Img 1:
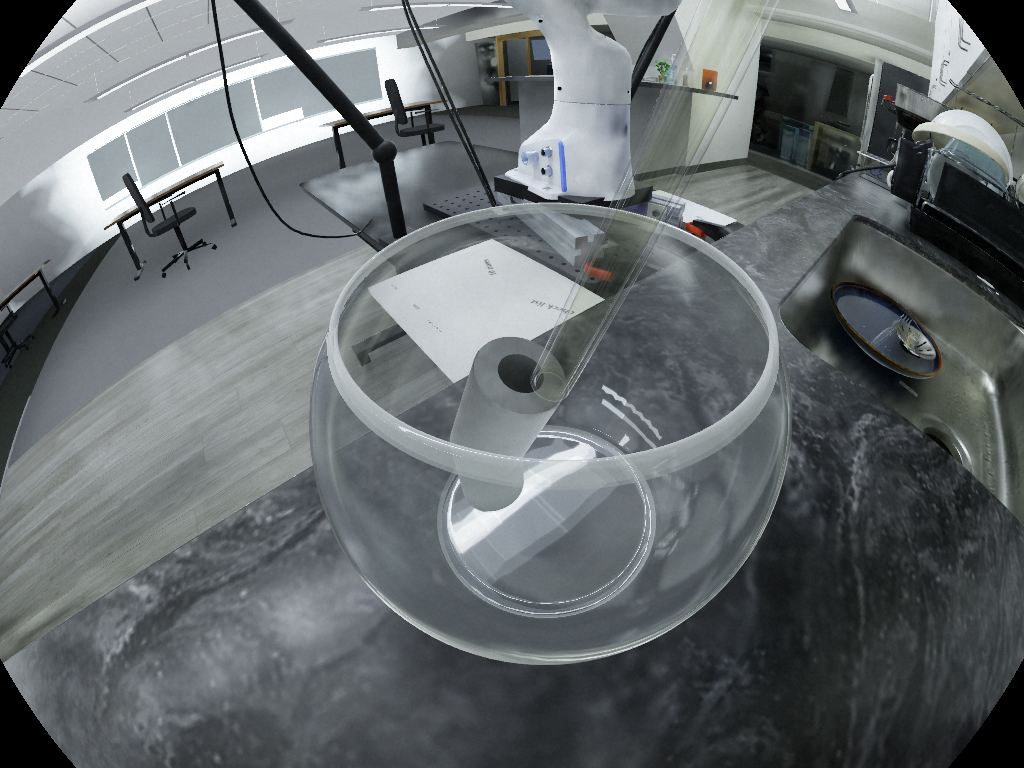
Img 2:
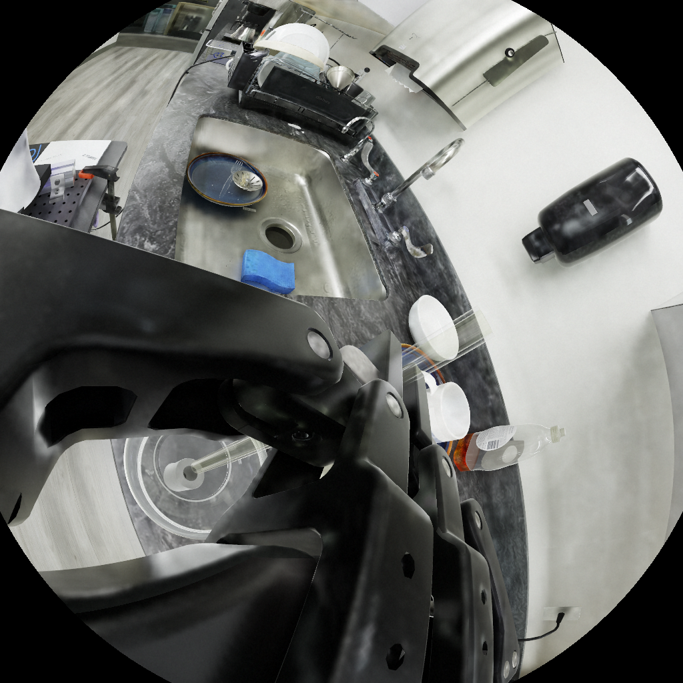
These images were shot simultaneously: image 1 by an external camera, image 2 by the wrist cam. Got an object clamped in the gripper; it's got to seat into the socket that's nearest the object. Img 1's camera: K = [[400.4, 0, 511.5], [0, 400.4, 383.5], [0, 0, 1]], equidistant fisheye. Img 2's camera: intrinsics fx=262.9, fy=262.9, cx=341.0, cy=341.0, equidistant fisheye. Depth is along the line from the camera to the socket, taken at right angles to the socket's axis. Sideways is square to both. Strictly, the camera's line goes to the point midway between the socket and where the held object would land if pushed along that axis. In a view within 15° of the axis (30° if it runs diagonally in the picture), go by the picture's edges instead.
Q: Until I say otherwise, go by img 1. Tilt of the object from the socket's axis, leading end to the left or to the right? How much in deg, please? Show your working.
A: Leading end at (549, 385)
50 mm back along its center line: (640, 209)
If it were straight, that would be at (648, 215)
The difference has a component of 9.8 px to the left
At about 5.93 px/mm, that's 9.8 / 5.93 = 1.7 mm
Its back end leans asin(1.7 / 50) = 2° that way, so its leading end points to the right
Answer: right, 2 degrees
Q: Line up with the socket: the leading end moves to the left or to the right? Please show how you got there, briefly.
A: Leading end at (549, 385), socket at (521, 372)
Gap along the axis ≈ 1.2 mm
Pushed straight in, it lands at (548, 387)
Its miss has a component of 30.9 px to the right
Scale that way ≈ 3.99 px/mm
Offset = 30.9 / 3.99 = 7.7 mm
Answer: left
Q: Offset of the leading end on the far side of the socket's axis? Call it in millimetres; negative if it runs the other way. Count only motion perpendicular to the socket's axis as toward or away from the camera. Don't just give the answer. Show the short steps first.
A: Img 1: leading end at (549, 385), socket at (521, 372)
Img 2: leading end at (197, 467), socket at (190, 473)
Let g be the gap along the axis, d the offset away from img 1's camera, and s the offset to the right in img 1
s ≈ 7.8 mm
In img 1 it looks 0.4 mm out along the axis: 0.66 g + 0.75 d - 0.04 s = 0.4
In img 2 it looks -2.9 mm across the axis (down is positive): -0.93 d - 0.38 s = -2.9
Solving: g = 1.2 mm, d = -0.1 mm
Answer: -0.1
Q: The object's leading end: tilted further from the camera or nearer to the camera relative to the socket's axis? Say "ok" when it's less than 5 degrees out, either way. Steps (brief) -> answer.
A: If it were straight, the object would be seen about 41° from end-on
It's seen about 43° from end-on
Its back end leans 43 - 41 = 2° further from the camera, so its leading end points nearer to the camera
Answer: ok
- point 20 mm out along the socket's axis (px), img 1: (547, 318)
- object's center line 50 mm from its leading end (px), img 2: (222, 457)
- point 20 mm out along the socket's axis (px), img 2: (199, 470)
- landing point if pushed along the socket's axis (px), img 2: (196, 467)
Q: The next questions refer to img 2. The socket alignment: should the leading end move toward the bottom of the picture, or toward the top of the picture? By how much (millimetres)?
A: down, 2.8 mm
